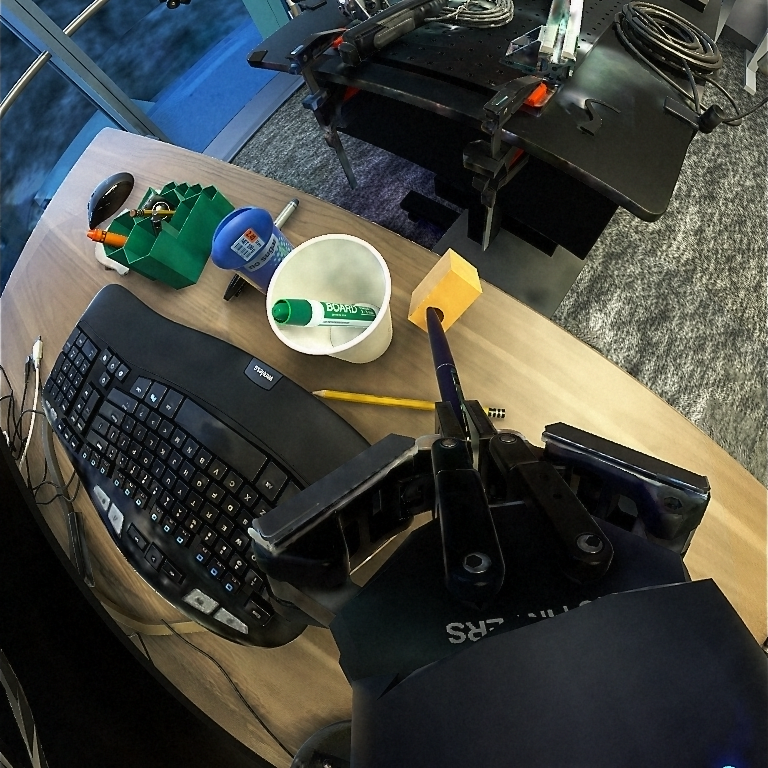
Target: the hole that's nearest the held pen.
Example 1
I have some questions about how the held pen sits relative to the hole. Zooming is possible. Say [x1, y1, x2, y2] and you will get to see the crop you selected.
[410, 260, 510, 360]
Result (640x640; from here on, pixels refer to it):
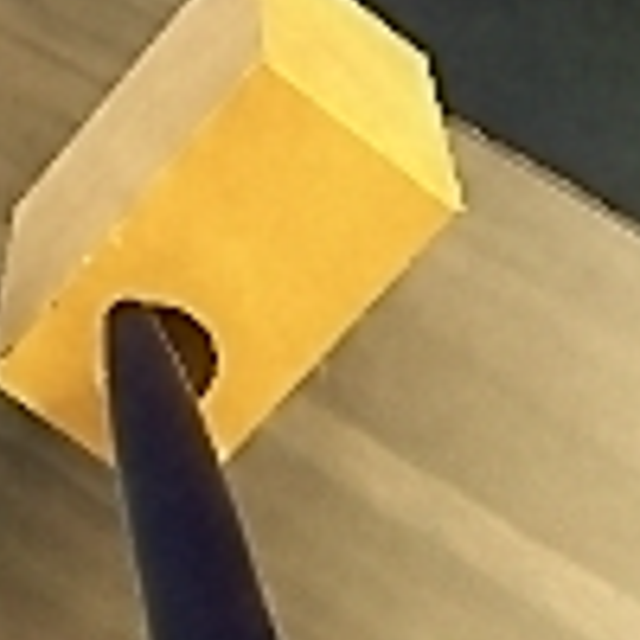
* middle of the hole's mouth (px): (153, 361)
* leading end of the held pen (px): (128, 320)
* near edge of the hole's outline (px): (156, 303)
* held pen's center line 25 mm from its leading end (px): (159, 437)
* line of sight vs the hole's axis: 26.1 deg
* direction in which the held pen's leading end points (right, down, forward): [-0.02, -0.61, 0.80]
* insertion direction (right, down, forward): [0.13, -0.59, 0.80]
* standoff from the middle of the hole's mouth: 7.0 mm
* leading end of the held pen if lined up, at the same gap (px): (151, 390)
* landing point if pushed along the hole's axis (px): (130, 291)
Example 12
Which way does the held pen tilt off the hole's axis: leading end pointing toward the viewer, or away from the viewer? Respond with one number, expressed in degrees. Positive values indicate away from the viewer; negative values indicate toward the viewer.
-0.9
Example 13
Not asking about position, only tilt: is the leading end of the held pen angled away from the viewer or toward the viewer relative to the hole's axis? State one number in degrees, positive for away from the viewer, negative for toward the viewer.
-0.9
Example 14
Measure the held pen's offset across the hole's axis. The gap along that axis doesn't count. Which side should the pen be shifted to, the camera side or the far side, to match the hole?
The far side, 8.0 mm.
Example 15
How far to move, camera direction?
8.0 mm away from the camera.
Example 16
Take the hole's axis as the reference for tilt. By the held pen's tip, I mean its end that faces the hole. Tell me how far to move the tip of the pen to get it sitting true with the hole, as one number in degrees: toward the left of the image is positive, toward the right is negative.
-8.5°
